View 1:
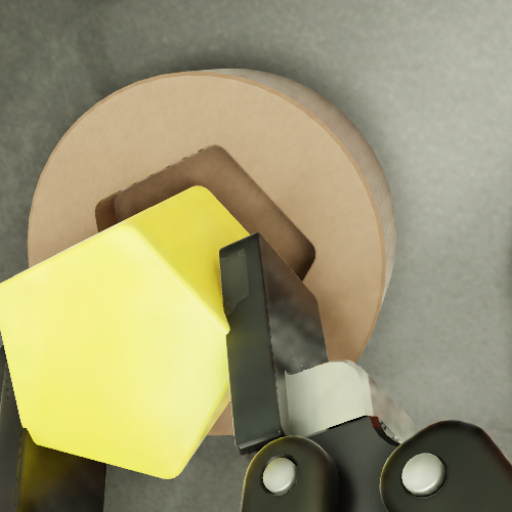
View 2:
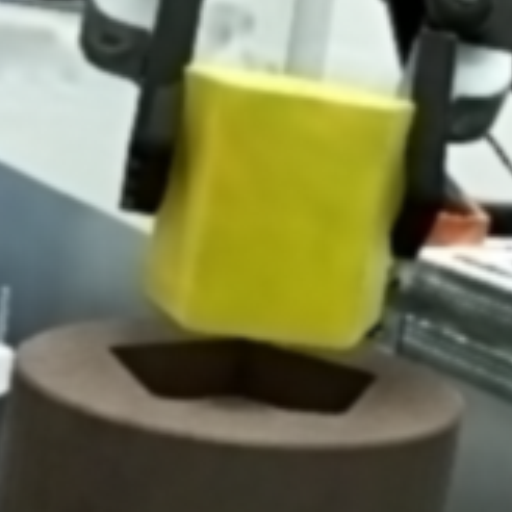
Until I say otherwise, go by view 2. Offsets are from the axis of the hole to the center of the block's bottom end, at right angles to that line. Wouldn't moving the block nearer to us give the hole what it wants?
Yes
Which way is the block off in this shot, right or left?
It's off to the right.
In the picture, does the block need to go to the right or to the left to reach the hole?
It needs to go to the left.
